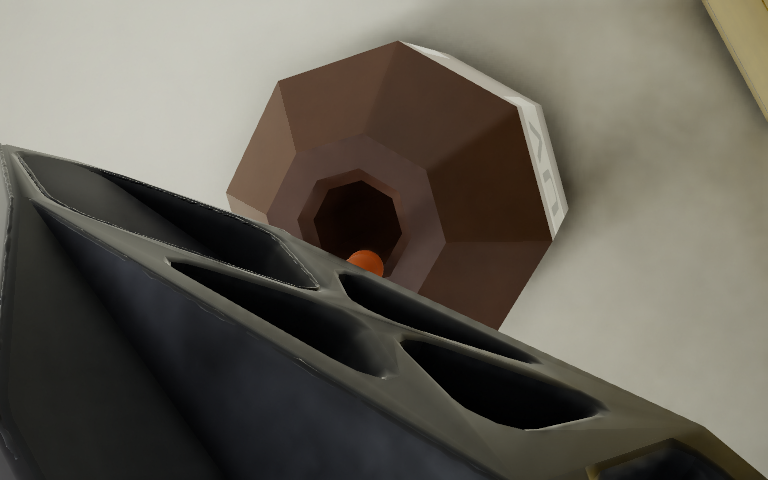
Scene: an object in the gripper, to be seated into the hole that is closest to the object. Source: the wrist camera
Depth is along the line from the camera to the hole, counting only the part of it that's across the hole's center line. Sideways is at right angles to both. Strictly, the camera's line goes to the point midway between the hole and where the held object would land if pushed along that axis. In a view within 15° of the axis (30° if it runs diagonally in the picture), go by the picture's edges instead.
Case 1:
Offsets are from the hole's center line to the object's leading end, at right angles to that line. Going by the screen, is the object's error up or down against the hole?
The error is down on the screen.

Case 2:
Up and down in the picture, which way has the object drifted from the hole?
Down

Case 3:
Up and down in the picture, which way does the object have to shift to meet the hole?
Up
